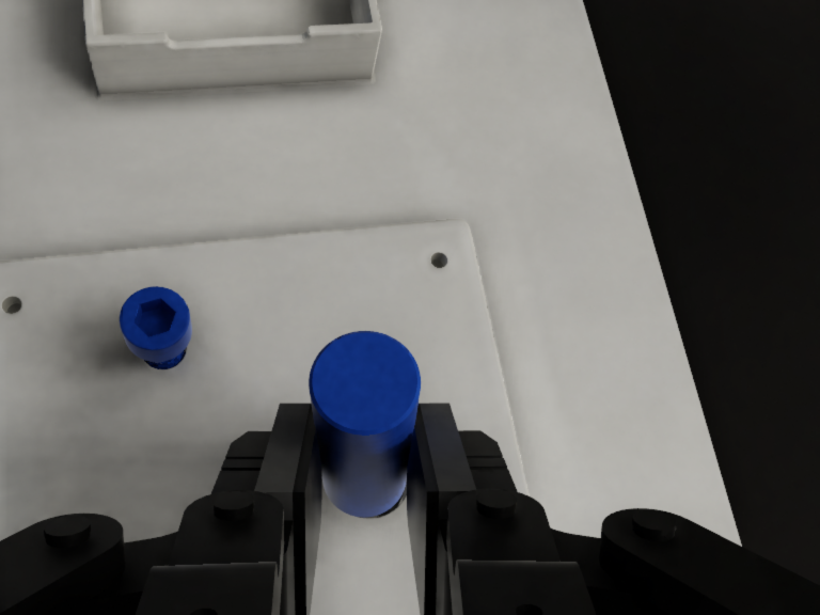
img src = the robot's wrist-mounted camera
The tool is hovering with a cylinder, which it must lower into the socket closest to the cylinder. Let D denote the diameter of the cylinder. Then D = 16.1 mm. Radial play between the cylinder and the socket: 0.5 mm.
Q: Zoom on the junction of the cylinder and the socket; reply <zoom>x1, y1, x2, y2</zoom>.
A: <zoom>200, 335, 480, 615</zoom>
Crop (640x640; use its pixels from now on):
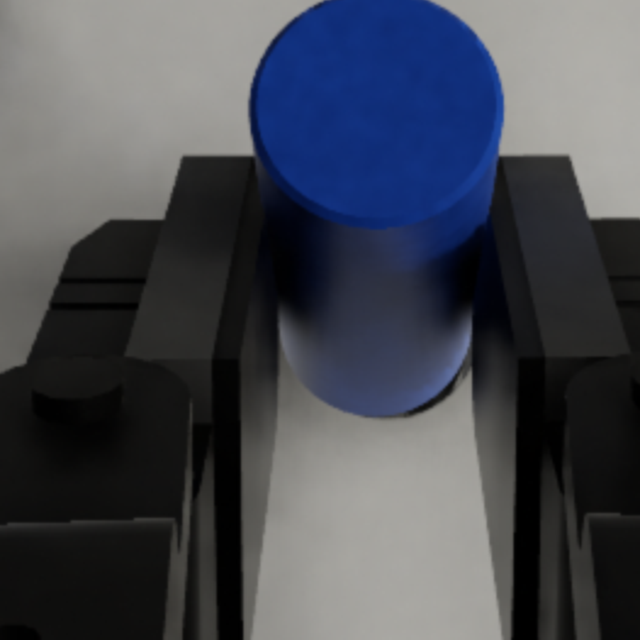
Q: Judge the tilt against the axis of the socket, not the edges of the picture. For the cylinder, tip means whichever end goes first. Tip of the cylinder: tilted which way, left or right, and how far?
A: 6.6° to the right
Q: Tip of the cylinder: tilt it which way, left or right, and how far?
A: 6.6° to the left
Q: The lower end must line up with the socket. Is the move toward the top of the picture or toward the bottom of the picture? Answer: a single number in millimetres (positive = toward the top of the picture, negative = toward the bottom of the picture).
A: 2.2
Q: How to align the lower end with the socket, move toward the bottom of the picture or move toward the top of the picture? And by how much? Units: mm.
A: 2.2 mm up
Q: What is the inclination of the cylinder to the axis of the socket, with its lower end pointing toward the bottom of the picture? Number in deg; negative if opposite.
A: 5.2
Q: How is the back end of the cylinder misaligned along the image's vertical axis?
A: Tilted up
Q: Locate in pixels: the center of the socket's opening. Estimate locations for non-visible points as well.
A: (384, 319)
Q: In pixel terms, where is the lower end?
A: (375, 322)
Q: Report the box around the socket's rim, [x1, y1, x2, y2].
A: [288, 224, 480, 417]
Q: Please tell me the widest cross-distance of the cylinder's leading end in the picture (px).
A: 192
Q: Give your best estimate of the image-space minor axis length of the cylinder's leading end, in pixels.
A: 186
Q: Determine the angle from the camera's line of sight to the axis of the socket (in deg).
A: 12.6
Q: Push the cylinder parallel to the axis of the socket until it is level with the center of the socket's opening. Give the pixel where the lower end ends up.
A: (362, 344)
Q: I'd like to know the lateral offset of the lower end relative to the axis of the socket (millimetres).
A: 3.0
